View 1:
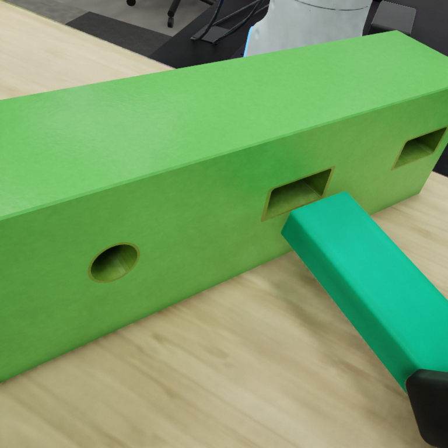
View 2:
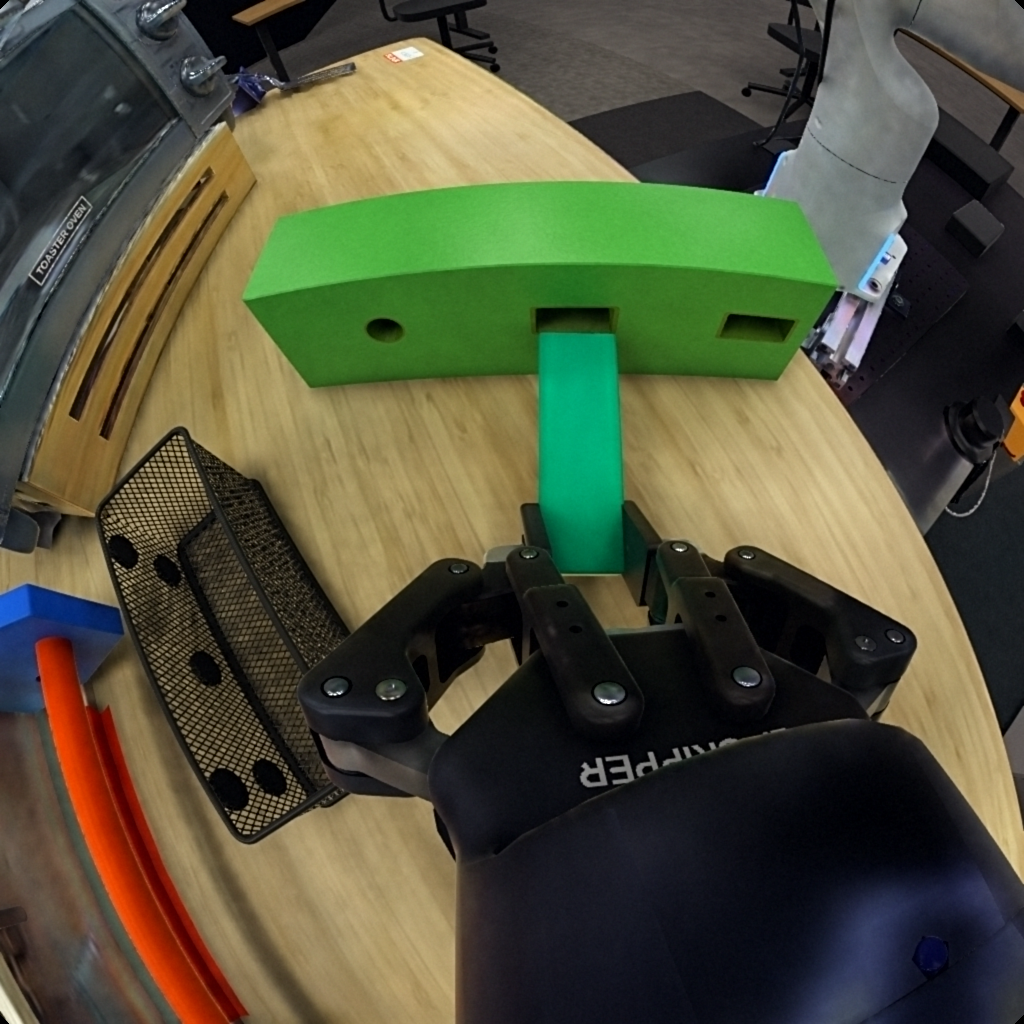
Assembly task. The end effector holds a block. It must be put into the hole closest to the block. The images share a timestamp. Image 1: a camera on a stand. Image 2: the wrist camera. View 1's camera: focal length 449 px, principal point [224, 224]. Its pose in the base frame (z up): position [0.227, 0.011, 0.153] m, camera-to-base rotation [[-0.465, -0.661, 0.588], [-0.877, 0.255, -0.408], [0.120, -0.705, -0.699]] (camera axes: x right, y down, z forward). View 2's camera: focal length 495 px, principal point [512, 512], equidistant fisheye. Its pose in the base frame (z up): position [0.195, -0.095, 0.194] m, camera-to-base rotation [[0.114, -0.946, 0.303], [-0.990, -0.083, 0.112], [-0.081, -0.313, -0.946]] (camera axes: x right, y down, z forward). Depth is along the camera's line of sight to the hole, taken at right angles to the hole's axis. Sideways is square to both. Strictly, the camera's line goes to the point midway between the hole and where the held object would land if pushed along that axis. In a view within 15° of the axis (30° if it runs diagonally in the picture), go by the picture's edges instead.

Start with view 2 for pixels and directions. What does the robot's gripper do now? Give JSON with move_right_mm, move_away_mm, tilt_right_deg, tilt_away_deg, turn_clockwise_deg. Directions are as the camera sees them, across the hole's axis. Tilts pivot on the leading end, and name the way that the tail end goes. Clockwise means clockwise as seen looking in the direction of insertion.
{"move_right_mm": -0.2, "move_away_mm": -1.9, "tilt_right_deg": 1, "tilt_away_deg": -7, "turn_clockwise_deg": -1}
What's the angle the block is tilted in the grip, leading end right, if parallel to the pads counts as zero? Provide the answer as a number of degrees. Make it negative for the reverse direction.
3
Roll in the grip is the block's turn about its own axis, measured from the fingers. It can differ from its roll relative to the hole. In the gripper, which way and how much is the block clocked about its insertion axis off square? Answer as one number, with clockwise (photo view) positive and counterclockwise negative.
-6°
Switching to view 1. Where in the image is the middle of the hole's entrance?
[298, 193]
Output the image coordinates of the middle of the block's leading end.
[312, 210]
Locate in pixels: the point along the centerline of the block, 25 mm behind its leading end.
[354, 259]
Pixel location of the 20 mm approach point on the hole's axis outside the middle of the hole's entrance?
[332, 225]
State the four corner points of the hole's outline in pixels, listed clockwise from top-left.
[272, 189], [332, 167], [321, 197], [264, 219]
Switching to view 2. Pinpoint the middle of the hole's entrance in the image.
[574, 320]
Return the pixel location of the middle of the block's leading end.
[576, 340]
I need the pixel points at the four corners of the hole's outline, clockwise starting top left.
[534, 308], [615, 307], [611, 332], [536, 333]
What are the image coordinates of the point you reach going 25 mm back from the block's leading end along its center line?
[578, 398]
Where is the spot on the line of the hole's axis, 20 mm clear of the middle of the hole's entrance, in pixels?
[576, 360]
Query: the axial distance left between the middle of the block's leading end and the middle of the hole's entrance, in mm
9.1
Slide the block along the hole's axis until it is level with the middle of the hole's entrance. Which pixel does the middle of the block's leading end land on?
[575, 323]
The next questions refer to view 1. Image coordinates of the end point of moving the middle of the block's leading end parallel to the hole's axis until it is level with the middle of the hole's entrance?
[298, 196]
